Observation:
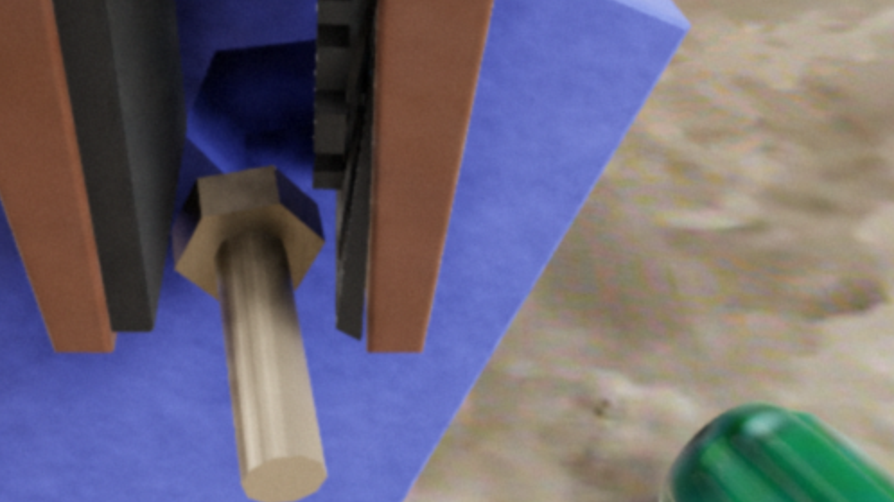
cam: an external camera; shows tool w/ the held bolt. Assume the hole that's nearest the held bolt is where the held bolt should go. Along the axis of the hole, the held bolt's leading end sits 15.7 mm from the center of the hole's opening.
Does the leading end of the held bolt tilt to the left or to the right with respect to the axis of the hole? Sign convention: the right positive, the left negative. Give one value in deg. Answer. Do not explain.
-5
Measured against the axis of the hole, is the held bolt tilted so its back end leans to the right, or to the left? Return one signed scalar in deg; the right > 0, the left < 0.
5
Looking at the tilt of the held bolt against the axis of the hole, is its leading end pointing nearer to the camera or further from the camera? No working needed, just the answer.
Nearer
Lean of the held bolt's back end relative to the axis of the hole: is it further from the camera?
Yes
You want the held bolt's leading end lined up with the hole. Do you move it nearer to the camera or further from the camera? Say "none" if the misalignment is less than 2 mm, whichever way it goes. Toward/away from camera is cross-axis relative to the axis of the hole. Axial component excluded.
none
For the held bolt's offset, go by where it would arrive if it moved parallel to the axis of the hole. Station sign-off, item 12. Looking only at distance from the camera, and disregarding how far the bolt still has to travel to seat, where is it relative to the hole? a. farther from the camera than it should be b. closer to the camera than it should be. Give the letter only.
a
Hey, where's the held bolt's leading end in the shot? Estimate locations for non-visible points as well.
(244, 217)
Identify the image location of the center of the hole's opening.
(280, 120)
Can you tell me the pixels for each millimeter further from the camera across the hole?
9.2
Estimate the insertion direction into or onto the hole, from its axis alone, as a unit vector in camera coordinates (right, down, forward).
[-0.14, -0.52, 0.84]
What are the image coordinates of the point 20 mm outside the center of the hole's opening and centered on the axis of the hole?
(289, 236)
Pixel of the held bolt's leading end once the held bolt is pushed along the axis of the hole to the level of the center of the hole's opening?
(243, 128)
